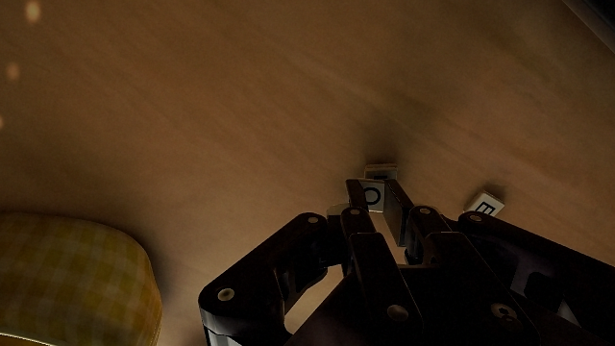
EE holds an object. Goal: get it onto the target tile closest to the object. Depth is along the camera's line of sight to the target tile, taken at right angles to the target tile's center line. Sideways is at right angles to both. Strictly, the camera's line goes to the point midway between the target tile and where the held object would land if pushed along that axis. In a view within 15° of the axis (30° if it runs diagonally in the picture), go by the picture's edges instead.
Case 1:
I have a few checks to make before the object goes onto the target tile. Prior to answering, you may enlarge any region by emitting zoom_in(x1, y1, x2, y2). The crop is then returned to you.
zoom_in(310, 120, 420, 230)
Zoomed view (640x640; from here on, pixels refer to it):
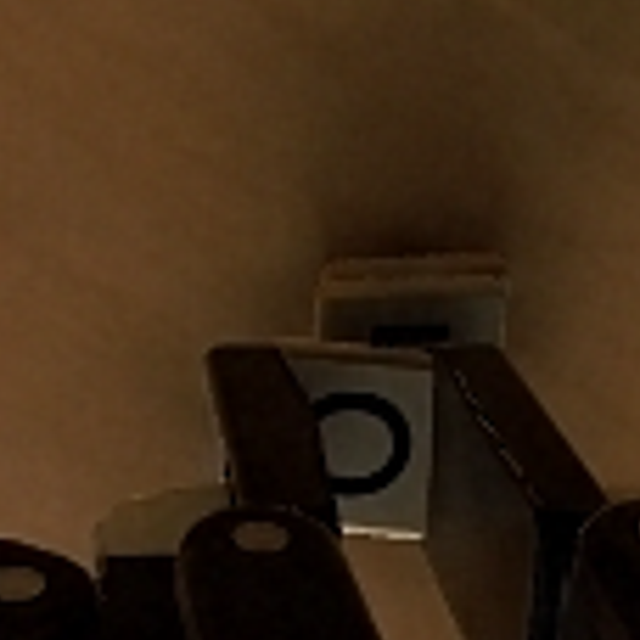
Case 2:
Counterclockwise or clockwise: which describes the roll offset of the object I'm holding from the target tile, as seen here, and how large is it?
Clockwise, 9°.
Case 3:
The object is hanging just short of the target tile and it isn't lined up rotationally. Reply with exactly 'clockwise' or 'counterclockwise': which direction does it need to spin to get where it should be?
counterclockwise
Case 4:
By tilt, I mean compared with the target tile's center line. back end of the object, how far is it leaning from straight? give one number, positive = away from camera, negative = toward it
-9°
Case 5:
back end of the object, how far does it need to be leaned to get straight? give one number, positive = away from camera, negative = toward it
+9°
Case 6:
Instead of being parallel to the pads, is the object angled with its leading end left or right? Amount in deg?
Can't tell exactly from this view: somewhere between 16 degrees left and 17 degrees right. I'd look again from closer, or from another side.
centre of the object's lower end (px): [343, 431]
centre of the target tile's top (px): [410, 375]
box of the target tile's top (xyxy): [313, 285, 511, 460]
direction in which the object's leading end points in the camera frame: [0.02, -0.26, 0.97]
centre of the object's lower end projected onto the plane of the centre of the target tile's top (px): [334, 411]
